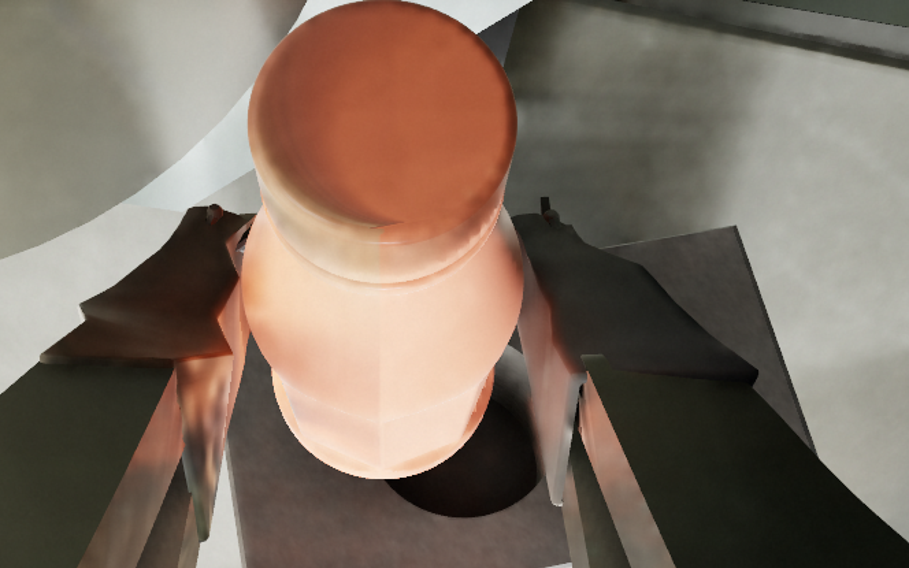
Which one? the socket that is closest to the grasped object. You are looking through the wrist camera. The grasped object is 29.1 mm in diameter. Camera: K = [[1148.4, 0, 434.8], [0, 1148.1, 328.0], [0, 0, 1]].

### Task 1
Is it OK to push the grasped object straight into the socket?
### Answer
Not yet. Swing the grasped object's back end 7 degrees to the far side, pivoting on its leading end. Shift the grasped object 12 mm right and 3 mm to the far side. Then guide it straight in.
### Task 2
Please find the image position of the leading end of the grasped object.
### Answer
(383, 373)
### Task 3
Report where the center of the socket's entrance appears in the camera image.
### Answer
(461, 421)
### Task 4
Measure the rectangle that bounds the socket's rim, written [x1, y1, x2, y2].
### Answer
[364, 332, 558, 517]
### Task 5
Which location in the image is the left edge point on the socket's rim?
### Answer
(364, 409)
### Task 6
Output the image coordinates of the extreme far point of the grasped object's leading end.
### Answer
(397, 272)
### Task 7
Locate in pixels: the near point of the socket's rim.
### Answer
(450, 517)
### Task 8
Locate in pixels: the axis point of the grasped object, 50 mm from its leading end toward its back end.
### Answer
(381, 242)
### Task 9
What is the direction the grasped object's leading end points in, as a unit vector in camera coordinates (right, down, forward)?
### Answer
[-0.04, 0.28, 0.96]
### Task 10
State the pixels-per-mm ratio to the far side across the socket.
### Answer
6.2
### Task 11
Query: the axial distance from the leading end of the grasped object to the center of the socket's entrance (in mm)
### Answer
23 mm
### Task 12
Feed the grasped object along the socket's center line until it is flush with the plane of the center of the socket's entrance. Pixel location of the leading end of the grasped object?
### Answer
(382, 427)
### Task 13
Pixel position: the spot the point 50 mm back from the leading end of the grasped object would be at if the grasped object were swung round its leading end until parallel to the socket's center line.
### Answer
(389, 182)
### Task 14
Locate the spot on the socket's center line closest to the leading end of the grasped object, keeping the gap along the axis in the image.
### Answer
(473, 367)
